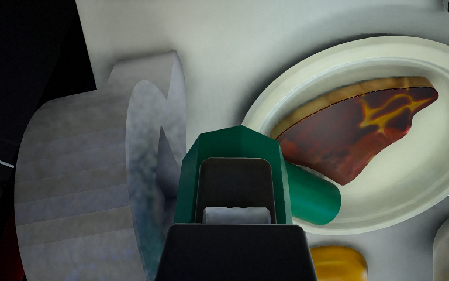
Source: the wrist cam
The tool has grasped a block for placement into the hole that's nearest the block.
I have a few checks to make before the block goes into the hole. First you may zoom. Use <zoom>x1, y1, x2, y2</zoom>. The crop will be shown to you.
<zoom>130, 21, 390, 281</zoom>
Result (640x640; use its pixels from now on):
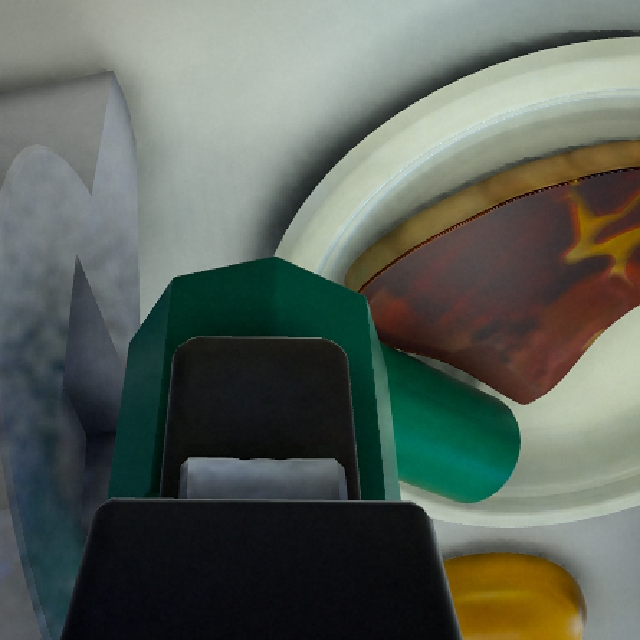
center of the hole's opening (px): (108, 445)
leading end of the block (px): (133, 473)
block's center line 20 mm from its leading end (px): (264, 450)
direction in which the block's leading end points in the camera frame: [-0.96, 0.20, 0.21]
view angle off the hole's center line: 76.0°
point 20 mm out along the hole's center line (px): (240, 421)
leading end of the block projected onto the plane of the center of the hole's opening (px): (113, 477)
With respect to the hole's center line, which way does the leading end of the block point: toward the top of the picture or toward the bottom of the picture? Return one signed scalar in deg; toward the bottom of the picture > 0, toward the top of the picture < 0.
-0.2
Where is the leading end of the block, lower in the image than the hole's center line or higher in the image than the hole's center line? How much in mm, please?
4.7 mm lower
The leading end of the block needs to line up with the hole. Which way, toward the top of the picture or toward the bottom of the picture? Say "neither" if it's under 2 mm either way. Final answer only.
up
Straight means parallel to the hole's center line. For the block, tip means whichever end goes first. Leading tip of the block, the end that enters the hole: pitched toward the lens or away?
Away
